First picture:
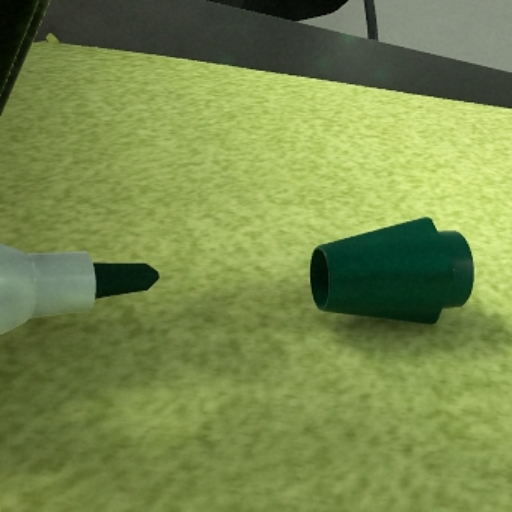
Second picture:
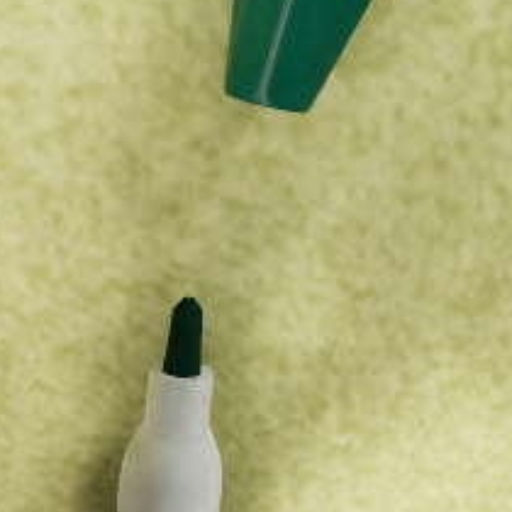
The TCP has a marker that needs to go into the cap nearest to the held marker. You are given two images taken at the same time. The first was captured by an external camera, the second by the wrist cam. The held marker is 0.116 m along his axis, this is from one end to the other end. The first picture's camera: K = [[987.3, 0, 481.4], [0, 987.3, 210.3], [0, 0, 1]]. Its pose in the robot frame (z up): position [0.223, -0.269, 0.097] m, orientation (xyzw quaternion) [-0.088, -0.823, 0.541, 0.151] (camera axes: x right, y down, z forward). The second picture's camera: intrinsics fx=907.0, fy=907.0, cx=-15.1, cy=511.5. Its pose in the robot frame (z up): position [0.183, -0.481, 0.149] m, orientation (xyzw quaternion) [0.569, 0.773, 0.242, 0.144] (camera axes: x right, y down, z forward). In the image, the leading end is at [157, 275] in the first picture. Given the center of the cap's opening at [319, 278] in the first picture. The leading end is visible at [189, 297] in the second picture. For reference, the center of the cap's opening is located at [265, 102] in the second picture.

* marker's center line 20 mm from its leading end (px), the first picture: [35, 285]
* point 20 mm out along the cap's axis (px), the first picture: [210, 286]
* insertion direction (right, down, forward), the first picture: [0.89, -0.04, 0.46]
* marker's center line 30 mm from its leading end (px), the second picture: [171, 471]
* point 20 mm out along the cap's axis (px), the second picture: [220, 243]
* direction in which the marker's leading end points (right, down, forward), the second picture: [0.00, -0.88, -0.47]
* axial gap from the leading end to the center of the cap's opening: 28.5 mm
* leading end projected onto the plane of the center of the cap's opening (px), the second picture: [250, 100]
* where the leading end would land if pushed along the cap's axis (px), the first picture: [316, 265]
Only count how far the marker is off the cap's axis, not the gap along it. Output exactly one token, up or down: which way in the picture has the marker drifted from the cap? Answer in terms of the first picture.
up
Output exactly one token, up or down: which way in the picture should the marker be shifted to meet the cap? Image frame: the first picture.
down
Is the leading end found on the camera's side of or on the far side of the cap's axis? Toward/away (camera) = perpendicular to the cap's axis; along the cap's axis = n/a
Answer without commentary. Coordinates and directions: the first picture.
far side
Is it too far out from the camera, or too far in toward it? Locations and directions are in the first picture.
Too far out from the camera, 1.7 mm.
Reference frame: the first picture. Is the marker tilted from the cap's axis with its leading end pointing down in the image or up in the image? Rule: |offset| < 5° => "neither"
neither
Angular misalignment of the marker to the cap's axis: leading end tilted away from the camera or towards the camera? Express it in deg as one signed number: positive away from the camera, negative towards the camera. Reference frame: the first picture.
11
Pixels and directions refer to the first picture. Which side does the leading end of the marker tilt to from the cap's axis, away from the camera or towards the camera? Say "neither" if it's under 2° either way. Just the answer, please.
away
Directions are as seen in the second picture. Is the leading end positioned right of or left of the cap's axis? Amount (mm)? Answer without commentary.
left, 2.0 mm
